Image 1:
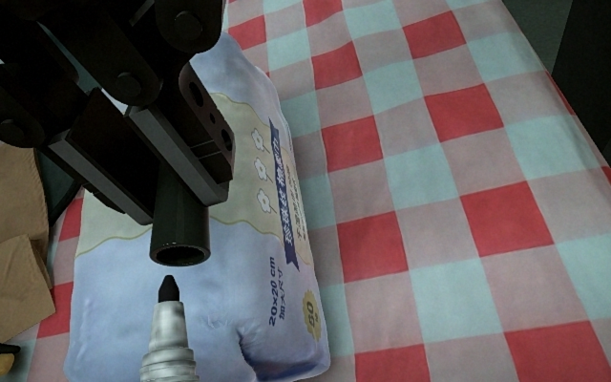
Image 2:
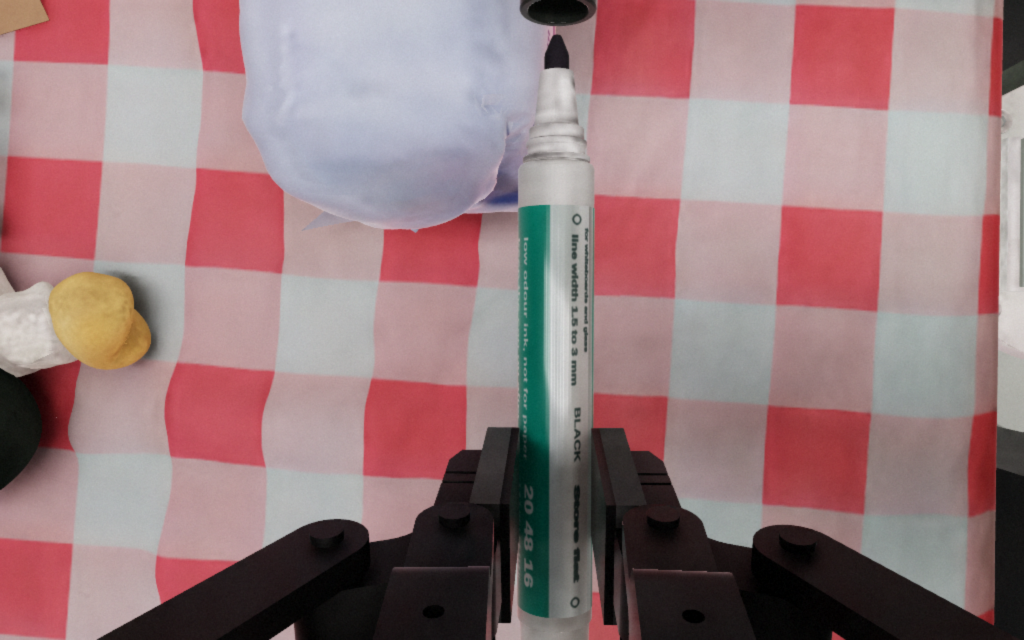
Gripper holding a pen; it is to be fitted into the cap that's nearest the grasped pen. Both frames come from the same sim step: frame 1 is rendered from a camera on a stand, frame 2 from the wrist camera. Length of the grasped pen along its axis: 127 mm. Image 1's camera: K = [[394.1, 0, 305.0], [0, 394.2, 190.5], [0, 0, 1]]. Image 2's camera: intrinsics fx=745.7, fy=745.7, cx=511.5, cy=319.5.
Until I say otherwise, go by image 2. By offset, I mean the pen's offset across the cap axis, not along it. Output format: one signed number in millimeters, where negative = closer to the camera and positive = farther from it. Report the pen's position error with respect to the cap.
-4.6
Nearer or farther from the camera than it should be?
nearer
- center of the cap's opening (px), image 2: (558, 11)
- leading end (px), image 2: (556, 35)
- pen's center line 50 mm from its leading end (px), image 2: (556, 279)
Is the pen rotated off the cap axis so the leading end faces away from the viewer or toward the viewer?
toward
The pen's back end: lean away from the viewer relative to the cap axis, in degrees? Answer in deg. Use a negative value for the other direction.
2
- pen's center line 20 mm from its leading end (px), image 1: (168, 357)
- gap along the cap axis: 6.9 mm
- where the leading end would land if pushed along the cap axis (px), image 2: (557, 2)
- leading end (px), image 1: (168, 275)
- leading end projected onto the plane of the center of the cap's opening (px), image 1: (169, 251)
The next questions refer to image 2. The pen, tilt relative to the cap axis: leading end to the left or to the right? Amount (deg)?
left, 1 deg
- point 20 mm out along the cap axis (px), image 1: (178, 330)
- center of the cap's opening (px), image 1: (180, 256)
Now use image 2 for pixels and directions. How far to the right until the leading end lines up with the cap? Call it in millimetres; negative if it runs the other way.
0.2
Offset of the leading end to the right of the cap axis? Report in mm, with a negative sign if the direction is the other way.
-0.2
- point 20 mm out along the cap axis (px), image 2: (556, 105)
